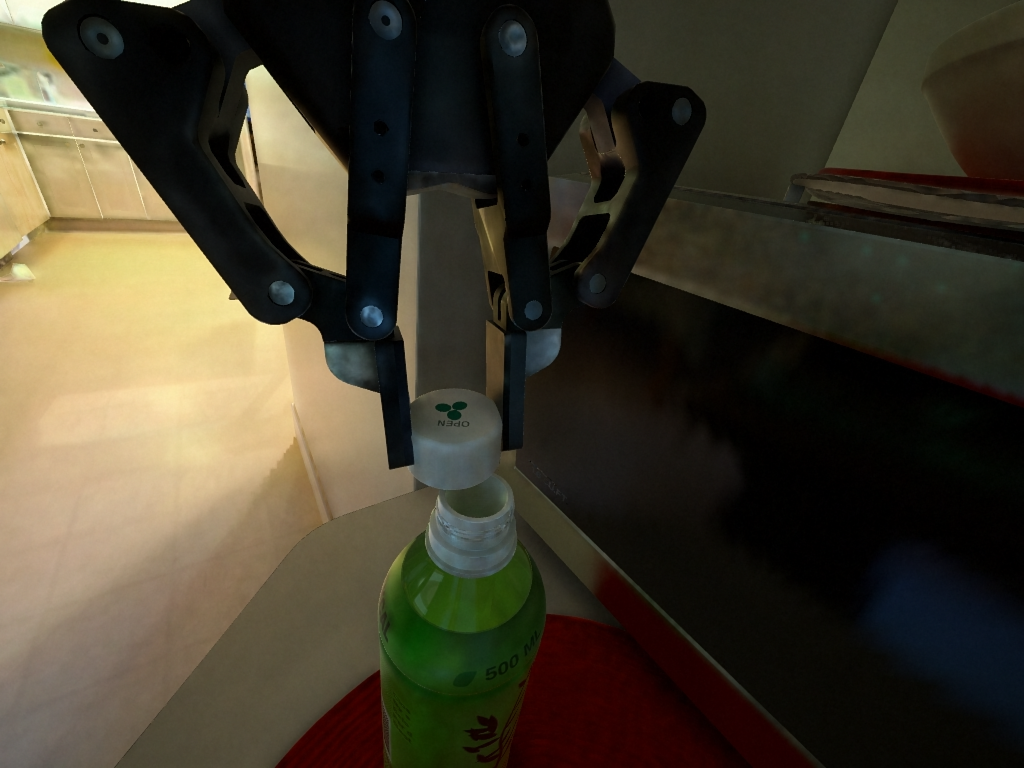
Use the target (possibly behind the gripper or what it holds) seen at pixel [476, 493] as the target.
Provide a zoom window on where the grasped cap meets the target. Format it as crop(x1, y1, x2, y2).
crop(320, 370, 540, 590)
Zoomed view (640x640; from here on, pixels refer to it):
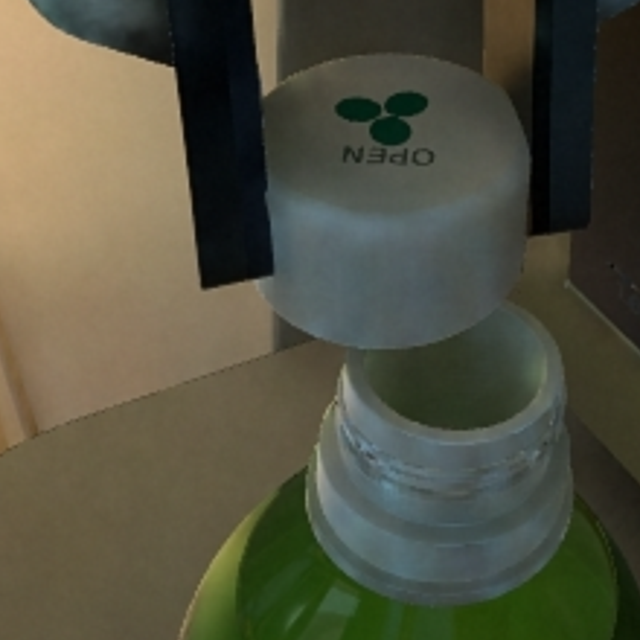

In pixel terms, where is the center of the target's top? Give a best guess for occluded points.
(455, 358)

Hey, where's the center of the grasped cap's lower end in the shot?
(388, 252)

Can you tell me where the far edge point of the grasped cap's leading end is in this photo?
(400, 167)

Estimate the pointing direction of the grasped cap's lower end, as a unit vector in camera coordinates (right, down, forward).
[-0.08, 0.84, 0.53]

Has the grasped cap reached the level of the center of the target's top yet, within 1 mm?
no

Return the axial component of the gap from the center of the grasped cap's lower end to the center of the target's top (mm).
12.4

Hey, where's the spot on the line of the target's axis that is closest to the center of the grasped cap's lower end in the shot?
(465, 275)

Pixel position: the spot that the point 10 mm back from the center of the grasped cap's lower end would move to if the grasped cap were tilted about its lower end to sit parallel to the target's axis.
(394, 179)

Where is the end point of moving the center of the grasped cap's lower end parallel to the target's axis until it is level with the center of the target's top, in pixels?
(382, 336)

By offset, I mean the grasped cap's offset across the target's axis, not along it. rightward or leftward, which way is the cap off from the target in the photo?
leftward

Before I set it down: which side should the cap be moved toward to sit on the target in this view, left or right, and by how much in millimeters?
Right, 8.6 millimeters

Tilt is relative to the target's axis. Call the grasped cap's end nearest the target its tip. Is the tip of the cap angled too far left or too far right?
Too far right

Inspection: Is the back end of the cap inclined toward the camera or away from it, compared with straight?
The back end is inclined 3.2° toward the camera.

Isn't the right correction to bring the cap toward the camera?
Yes

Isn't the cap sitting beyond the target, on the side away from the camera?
Yes
